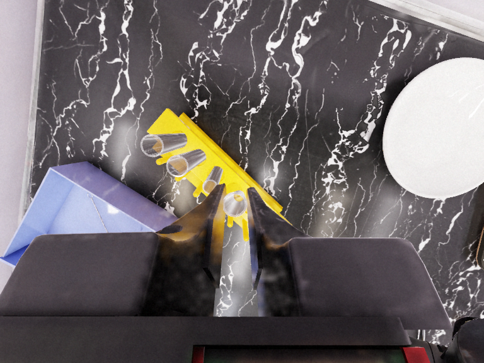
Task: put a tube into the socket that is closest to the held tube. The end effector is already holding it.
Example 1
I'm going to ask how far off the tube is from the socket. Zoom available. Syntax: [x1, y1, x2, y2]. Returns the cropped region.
[180, 150, 280, 250]
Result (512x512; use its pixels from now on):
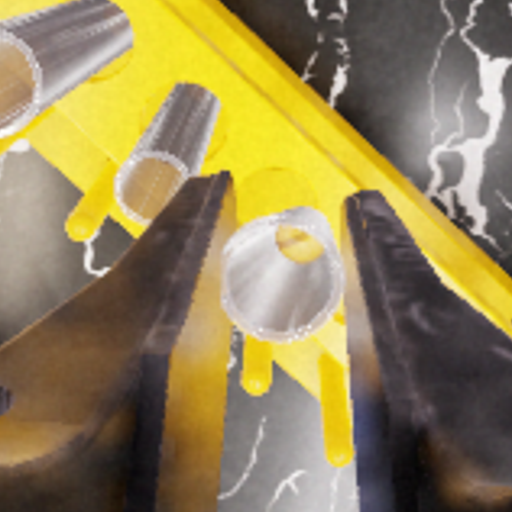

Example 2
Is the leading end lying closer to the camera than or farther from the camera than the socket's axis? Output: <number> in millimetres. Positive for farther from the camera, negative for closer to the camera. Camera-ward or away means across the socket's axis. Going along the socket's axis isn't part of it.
5.6
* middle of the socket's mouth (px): [274, 208]

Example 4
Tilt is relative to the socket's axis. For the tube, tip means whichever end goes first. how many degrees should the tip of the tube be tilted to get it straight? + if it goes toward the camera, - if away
+14°

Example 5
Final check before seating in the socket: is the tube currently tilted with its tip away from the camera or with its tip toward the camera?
It is tilted with its tip 14° away from the camera.
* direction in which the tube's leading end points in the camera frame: [0.00, 0.03, 1.00]
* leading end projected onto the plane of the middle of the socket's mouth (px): [302, 229]
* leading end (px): [302, 235]

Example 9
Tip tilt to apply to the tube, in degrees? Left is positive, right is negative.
+2°
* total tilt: 14°
